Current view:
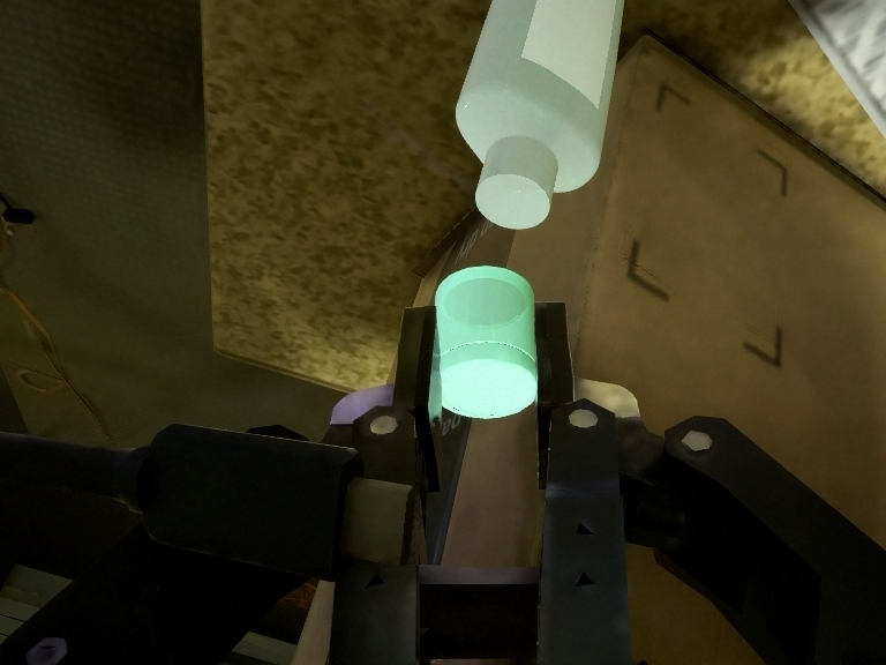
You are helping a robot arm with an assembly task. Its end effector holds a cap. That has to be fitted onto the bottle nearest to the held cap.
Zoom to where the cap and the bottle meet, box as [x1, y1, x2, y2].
[250, 130, 630, 510]
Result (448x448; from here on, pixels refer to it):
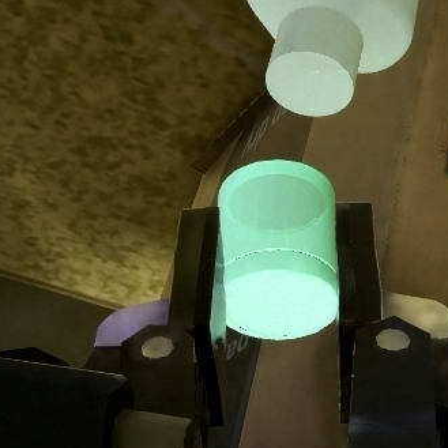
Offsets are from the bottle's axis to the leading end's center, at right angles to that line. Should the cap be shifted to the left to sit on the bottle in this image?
No
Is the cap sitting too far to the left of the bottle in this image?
Yes
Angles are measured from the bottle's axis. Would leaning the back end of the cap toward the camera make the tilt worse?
Yes
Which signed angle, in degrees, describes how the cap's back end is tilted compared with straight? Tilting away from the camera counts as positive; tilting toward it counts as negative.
-2°
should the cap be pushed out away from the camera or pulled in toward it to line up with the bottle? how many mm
pulled in toward the camera, 10.9 mm
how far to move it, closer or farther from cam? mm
closer, 10.9 mm
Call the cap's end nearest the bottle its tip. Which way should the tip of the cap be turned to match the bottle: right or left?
Right
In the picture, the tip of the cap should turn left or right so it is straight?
right
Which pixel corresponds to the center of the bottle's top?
[309, 84]
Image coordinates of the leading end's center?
[276, 197]
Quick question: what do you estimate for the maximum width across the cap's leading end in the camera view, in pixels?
116
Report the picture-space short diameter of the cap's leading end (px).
73
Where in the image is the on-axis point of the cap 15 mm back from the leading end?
[277, 260]
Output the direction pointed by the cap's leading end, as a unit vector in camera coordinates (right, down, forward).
[0.02, -0.80, 0.60]
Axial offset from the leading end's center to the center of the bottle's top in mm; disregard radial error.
20.7 mm
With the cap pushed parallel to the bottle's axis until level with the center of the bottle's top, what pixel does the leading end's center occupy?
[295, 120]
